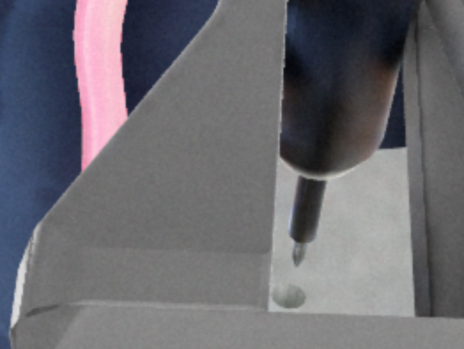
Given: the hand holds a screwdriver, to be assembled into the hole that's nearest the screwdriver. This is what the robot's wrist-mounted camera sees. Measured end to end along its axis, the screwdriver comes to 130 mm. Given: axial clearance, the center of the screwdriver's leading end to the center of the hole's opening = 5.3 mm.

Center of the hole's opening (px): [288, 296]
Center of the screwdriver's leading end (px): [297, 265]
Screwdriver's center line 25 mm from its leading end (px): [313, 174]
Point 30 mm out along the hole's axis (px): [313, 156]
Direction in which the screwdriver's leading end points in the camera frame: [-0.13, 0.72, 0.68]
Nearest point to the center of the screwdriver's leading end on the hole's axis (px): [292, 272]
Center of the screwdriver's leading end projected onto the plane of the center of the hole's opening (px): [292, 288]

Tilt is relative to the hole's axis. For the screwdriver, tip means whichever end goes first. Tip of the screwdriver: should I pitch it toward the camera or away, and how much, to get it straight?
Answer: Toward, 14°

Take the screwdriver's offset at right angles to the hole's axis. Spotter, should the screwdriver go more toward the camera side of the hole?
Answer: Yes

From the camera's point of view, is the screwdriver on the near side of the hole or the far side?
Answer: The far side.
